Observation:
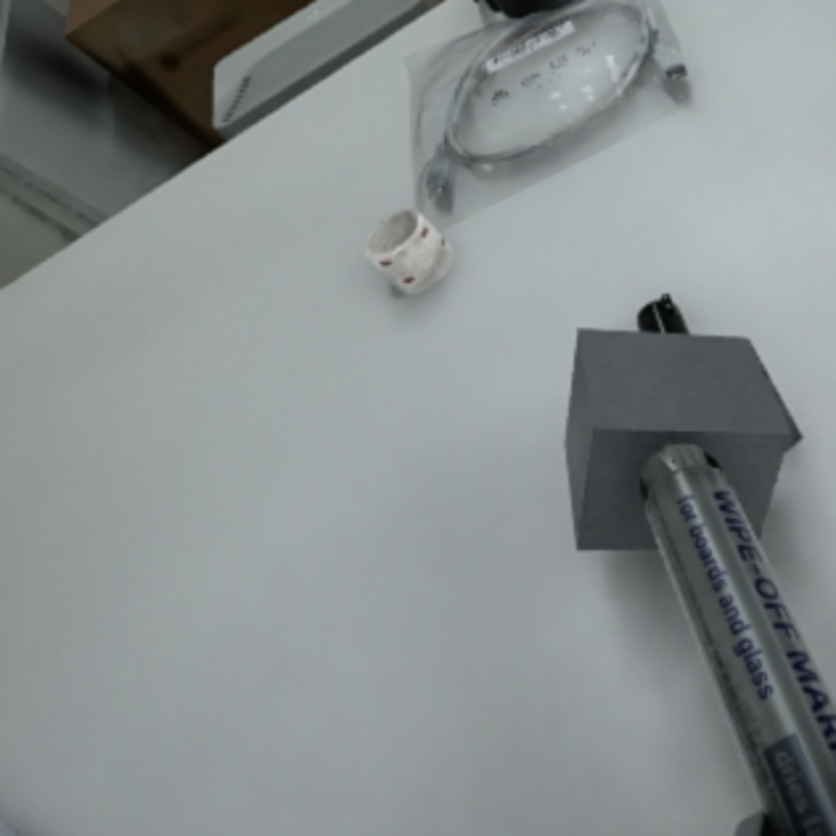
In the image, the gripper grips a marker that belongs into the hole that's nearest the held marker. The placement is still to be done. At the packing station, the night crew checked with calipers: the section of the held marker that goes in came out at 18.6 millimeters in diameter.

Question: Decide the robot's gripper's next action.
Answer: Tilt the marker's tail end 7 degrees left and 12 degrees toward the camera, pivoting on its leading end. Shift the marker 1 mm right and 13 mm away from the camera. Then push it straight in.
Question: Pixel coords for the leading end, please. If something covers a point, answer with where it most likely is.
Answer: (665, 446)
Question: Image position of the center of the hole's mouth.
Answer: (681, 482)
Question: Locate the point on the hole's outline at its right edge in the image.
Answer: (721, 471)
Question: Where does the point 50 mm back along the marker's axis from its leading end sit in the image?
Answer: (750, 642)
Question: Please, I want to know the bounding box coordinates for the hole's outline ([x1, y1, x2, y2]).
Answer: [640, 449, 722, 513]
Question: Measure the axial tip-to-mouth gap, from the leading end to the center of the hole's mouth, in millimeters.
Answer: 1 mm
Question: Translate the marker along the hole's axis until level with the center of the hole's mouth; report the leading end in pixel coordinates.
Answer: (664, 442)
